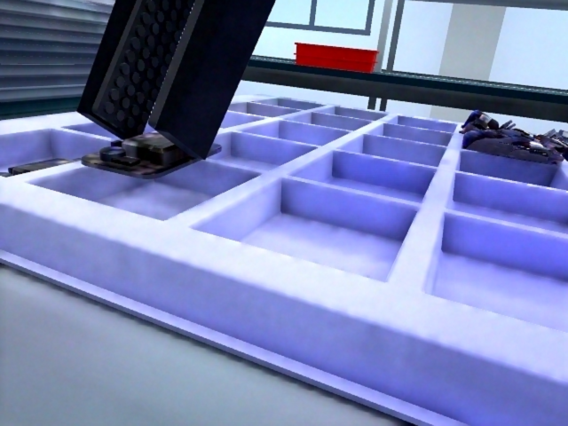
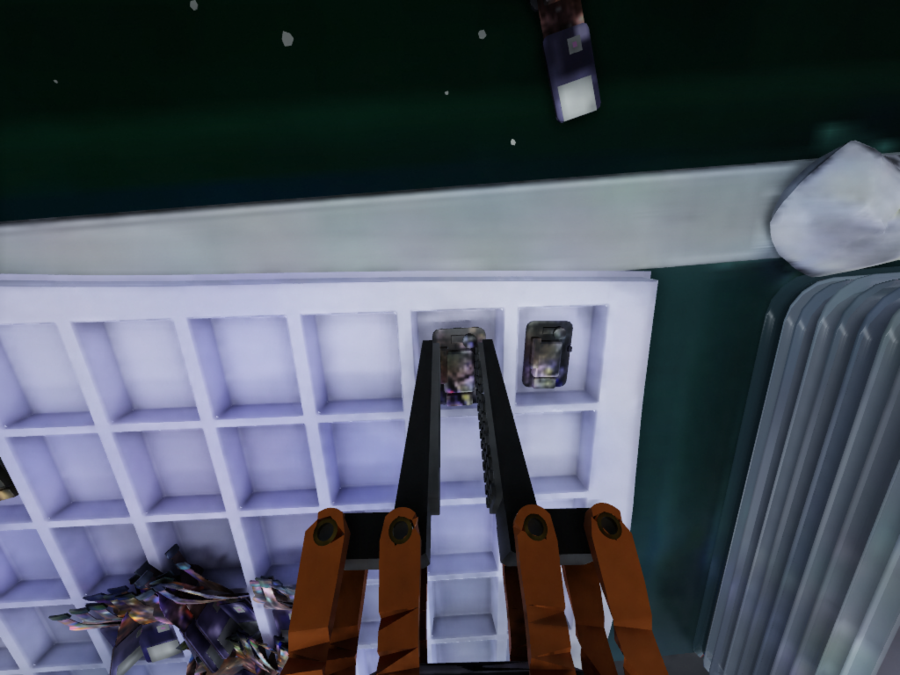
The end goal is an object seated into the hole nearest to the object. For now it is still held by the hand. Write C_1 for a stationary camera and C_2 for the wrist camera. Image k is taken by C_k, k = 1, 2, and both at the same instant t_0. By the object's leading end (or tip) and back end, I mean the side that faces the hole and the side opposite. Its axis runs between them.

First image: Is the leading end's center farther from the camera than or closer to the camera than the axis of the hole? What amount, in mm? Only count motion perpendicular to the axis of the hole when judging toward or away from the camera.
0.2 mm farther
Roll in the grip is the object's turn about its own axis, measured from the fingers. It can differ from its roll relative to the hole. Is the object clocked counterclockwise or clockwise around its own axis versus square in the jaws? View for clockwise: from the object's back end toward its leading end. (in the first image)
Counterclockwise
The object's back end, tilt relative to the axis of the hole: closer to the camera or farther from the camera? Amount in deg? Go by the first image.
2° closer
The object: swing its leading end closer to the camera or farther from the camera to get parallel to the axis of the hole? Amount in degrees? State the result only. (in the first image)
2° closer
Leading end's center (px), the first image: [157, 155]
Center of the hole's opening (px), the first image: [157, 176]
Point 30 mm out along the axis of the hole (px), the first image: [157, 78]
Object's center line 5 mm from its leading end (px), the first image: [156, 139]
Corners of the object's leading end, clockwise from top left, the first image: [74, 163], [162, 136], [226, 149], [151, 181]
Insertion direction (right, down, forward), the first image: [-0.10, 0.93, 0.34]
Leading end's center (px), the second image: [459, 366]
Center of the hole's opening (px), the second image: [458, 361]
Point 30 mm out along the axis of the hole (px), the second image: [463, 385]
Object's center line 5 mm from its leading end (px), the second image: [460, 369]
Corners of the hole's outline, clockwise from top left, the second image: [410, 310], [504, 307], [502, 407], [416, 410]
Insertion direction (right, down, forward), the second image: [-0.04, -0.26, 0.97]
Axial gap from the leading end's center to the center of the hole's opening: 6.8 mm
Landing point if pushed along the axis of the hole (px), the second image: [458, 361]
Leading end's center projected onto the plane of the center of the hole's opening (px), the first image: [157, 176]
